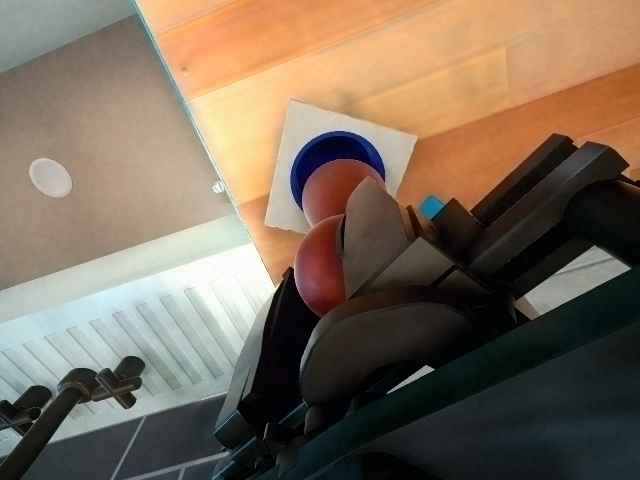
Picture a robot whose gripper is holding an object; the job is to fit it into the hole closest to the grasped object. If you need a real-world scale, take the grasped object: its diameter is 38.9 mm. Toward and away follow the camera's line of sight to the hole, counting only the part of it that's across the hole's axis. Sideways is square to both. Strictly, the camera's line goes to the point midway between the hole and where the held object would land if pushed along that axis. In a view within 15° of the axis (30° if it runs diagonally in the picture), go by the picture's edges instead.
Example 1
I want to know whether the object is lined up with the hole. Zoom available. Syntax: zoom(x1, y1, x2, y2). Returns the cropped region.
zoom(220, 90, 430, 300)
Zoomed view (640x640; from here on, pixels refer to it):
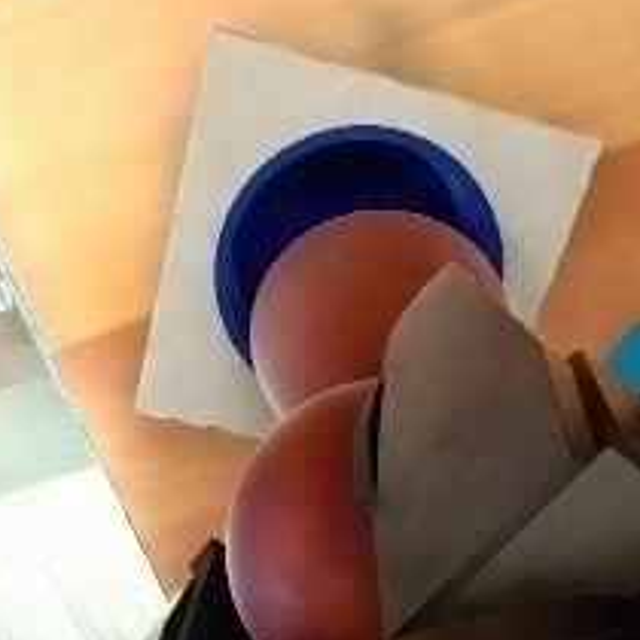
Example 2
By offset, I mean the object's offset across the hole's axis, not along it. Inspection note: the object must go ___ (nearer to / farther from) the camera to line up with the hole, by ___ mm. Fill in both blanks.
Nearer to, 7.1 mm
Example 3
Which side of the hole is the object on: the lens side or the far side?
the far side
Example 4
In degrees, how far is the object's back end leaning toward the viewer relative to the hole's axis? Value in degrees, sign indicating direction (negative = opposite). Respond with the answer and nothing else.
-1.7
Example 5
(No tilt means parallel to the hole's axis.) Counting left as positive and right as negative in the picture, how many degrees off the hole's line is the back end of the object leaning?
7.1°
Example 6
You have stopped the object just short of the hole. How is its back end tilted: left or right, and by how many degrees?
Left, 7.1°
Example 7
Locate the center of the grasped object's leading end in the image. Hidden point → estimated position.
[379, 338]
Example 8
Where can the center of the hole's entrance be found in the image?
[359, 279]
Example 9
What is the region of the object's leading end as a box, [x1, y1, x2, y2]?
[251, 207, 509, 451]
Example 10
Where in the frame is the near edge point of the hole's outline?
[306, 152]
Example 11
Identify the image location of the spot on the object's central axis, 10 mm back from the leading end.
[380, 363]
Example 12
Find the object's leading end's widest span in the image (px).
259
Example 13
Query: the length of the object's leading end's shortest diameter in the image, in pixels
242
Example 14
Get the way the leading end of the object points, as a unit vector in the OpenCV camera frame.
[0.06, -0.48, 0.88]
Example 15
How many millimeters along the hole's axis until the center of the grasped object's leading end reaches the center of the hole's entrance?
Can't tell exactly from nearly end-on: about 4 to 20 mm. A side view would help.
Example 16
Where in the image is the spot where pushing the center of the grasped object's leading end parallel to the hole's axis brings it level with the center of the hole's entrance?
[372, 320]
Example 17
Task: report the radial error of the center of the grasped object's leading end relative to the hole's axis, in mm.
7.1
